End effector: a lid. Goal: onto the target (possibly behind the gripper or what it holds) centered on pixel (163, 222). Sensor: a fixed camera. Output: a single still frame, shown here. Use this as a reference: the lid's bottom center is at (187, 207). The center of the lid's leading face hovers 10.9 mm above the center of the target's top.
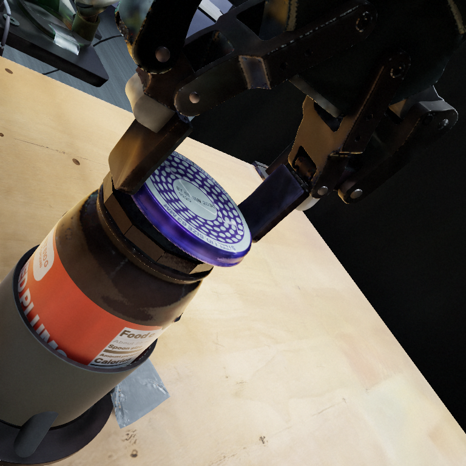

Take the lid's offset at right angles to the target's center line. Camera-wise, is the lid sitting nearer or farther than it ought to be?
farther

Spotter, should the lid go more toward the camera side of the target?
Yes

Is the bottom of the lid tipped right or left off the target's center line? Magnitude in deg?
1° left

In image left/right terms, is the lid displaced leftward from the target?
No

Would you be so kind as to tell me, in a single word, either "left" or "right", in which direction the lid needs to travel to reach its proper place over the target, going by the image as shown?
left

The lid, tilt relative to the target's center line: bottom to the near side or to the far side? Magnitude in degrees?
1° to the near side

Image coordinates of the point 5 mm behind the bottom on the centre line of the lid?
(194, 200)

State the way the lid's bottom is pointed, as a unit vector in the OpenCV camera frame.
[-0.66, 0.64, 0.38]

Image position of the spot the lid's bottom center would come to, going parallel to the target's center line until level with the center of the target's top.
(173, 223)
